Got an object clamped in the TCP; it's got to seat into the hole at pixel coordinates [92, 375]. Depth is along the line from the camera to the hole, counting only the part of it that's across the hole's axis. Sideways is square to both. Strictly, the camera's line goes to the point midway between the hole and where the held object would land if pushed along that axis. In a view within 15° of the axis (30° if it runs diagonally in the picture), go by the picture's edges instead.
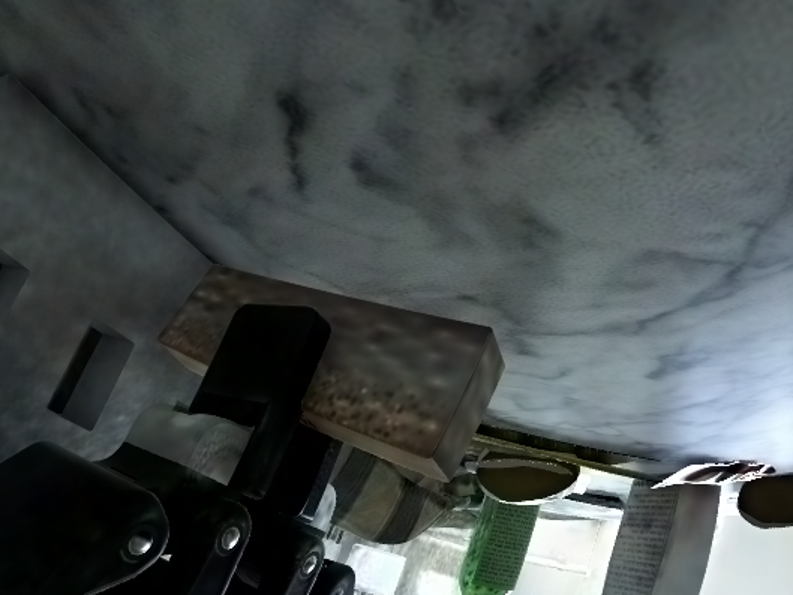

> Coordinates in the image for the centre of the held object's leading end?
[200, 316]
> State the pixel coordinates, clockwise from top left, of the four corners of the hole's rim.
[94, 315], [135, 343], [91, 432], [45, 409]
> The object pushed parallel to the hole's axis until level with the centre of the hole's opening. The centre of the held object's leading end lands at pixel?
[169, 310]
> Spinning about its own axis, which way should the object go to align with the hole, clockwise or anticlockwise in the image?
It should go anticlockwise.
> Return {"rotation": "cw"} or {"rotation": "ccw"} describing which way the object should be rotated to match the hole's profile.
{"rotation": "ccw"}
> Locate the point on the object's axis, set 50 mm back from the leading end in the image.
[358, 373]
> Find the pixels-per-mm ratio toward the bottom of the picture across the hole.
4.0
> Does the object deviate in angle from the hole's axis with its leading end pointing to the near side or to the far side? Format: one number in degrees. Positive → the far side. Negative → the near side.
5.3
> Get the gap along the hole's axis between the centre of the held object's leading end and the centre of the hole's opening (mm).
12 mm
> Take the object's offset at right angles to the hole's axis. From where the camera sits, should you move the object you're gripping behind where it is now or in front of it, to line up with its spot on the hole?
In front
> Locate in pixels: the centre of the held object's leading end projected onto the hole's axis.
[121, 387]
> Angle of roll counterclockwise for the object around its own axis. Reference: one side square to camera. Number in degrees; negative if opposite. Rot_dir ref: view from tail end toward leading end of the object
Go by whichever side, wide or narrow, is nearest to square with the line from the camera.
-19.2
